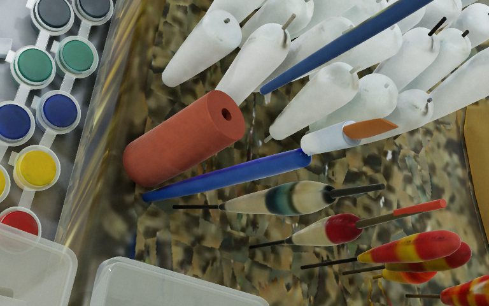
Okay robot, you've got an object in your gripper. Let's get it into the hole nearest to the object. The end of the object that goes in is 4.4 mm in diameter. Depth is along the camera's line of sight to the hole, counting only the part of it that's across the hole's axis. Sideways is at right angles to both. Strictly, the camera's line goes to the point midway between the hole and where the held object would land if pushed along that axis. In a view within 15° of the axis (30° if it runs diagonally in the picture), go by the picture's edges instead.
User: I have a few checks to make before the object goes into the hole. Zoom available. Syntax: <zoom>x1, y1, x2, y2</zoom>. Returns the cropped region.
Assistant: <zoom>210, 40, 350, 180</zoom>
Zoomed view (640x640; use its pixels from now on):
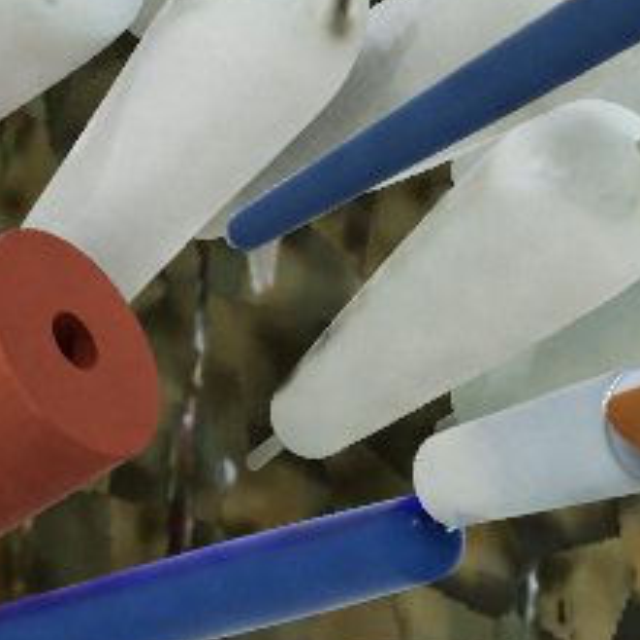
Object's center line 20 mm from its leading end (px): (421, 124)
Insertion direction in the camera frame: [-0.73, 0.42, 0.53]
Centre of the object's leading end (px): (231, 239)
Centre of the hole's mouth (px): (75, 340)
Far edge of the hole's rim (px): (90, 331)
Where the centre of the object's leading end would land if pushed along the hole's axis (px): (59, 347)
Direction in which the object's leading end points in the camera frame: [-0.70, 0.38, 0.61]
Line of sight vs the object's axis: 56°

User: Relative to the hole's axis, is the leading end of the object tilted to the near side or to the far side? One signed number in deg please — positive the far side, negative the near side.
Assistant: 5

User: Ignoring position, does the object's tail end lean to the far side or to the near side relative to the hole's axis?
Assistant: Near side

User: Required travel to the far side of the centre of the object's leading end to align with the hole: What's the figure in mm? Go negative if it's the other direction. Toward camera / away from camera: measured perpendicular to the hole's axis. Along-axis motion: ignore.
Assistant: 2.5

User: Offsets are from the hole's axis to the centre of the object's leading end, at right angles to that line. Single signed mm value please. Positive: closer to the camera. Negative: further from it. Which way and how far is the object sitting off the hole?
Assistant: 2.5
